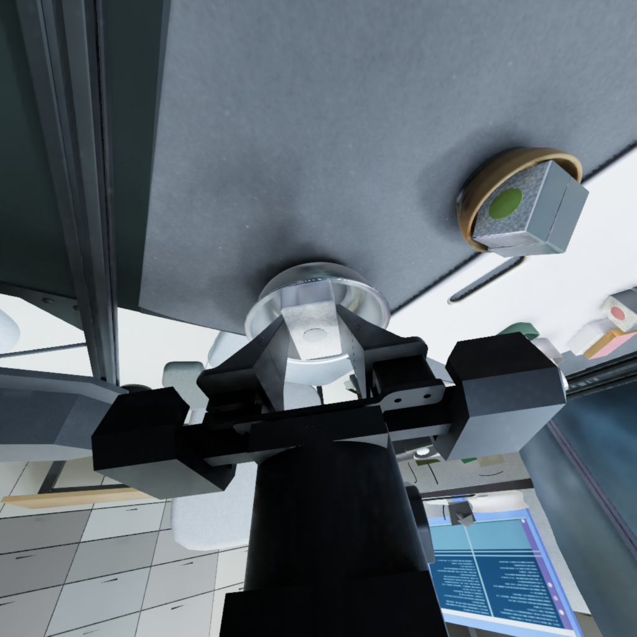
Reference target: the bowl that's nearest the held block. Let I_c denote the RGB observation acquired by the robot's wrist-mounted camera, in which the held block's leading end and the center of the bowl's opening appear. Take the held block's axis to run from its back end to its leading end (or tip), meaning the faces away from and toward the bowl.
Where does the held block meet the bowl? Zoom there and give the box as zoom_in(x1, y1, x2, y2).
zoom_in(150, 110, 510, 470)
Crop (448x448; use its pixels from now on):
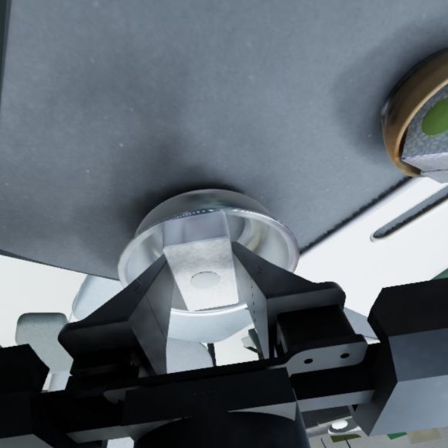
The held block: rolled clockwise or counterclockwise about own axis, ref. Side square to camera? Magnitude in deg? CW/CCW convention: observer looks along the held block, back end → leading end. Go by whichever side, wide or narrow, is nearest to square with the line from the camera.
counterclockwise, 5°
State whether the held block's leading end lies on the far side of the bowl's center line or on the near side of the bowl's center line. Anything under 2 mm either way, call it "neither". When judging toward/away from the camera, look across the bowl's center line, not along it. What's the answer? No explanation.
near side
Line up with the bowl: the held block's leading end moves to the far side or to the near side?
far side
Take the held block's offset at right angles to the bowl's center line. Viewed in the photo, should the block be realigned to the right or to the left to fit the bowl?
Right
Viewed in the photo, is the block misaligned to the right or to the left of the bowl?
Left
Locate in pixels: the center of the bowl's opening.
(209, 274)
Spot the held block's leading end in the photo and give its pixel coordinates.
(203, 253)
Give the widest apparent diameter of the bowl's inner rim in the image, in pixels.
168 px
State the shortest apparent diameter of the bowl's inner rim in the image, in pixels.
96 px
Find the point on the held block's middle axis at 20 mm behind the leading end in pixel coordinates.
(205, 279)
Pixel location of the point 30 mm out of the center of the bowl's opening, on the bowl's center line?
(214, 311)
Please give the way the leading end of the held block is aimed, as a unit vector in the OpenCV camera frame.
[-0.10, -0.78, 0.62]
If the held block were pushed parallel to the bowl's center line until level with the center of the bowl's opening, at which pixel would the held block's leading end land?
(202, 252)
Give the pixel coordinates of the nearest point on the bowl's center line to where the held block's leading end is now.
(209, 276)
